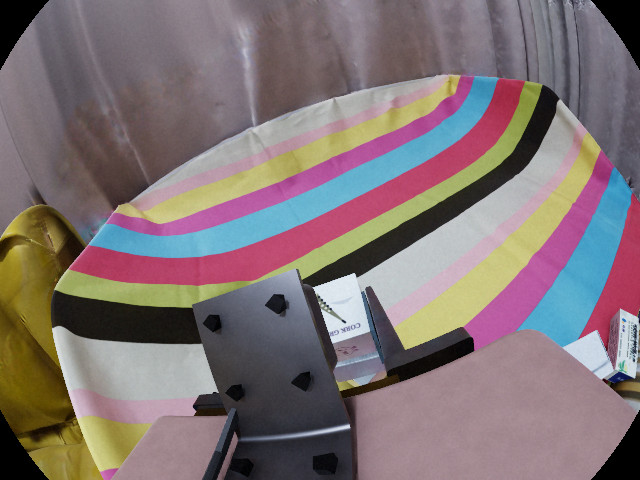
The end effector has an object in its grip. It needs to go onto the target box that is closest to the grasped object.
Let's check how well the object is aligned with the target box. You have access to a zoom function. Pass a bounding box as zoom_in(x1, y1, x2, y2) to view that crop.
zoom_in(300, 280, 410, 390)
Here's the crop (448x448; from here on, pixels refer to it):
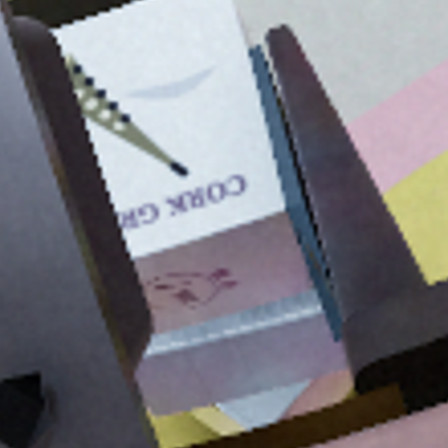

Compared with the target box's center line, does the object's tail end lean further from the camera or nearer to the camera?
Nearer

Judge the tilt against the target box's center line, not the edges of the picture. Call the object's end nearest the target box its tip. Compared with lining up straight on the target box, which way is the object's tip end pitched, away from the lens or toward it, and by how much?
Away from the lens, 7°

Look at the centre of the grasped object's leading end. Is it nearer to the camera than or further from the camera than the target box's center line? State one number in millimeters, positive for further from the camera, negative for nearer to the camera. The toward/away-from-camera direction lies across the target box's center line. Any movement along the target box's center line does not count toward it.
-0.5

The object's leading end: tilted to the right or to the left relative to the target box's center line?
Right

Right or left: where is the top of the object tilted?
left

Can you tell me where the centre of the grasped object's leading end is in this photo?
(193, 214)

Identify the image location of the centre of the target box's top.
(200, 225)

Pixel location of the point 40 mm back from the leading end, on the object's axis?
(123, 121)

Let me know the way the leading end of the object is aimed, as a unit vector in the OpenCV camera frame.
[0.33, 0.63, 0.70]

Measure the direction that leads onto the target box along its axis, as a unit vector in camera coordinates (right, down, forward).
[0.27, 0.75, 0.61]

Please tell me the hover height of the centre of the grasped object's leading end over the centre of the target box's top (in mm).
5.2 mm

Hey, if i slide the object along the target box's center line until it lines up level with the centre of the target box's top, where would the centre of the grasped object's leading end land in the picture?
(198, 228)

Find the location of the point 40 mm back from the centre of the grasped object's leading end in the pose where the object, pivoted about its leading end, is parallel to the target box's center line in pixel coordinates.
(140, 83)

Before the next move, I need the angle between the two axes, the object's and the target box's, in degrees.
9°
